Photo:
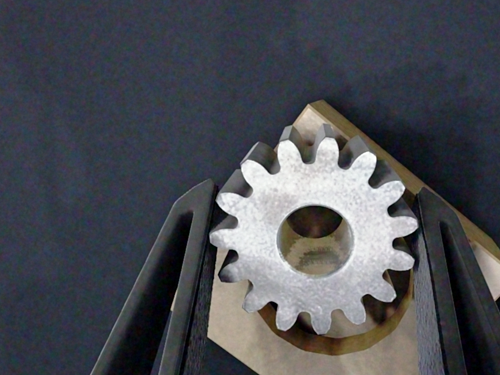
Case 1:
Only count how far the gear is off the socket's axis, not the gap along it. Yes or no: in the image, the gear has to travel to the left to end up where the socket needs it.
No
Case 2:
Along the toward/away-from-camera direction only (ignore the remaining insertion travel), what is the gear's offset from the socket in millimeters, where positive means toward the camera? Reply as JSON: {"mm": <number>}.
{"mm": 18.4}
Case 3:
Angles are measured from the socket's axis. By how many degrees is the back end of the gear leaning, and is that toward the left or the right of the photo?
7°, toward the right.
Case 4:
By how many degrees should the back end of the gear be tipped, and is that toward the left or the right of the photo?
7°, toward the left.
